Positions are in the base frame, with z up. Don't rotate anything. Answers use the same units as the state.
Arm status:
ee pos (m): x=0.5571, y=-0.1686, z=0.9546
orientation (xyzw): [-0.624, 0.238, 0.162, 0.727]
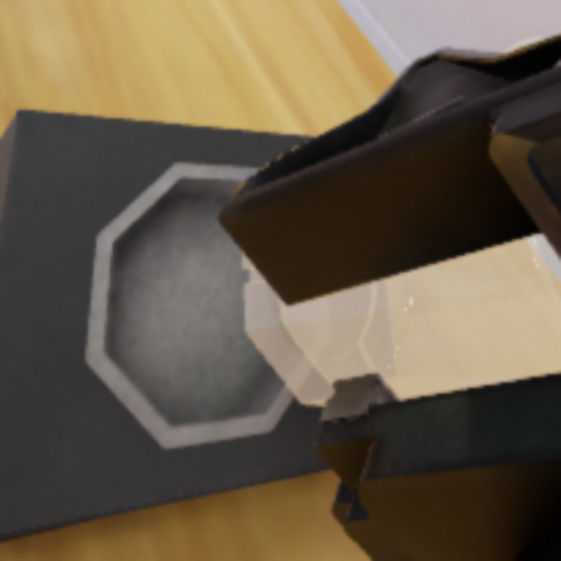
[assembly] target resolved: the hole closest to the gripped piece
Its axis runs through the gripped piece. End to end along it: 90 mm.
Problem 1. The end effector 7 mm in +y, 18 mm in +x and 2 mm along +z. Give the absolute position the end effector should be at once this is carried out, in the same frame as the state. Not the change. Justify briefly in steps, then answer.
Now at x=0.5571, y=-0.1686, z=0.9546
Move by x=0.0180, y=0.0070, z=0.0020
x: 0.5571 + 0.0180 = 0.5751
y: -0.1686 + 0.0070 = -0.1616
z: 0.9546 + 0.0020 = 0.9566
=> x=0.5751, y=-0.1616, z=0.9566
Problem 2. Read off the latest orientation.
[-0.624, 0.238, 0.162, 0.727]
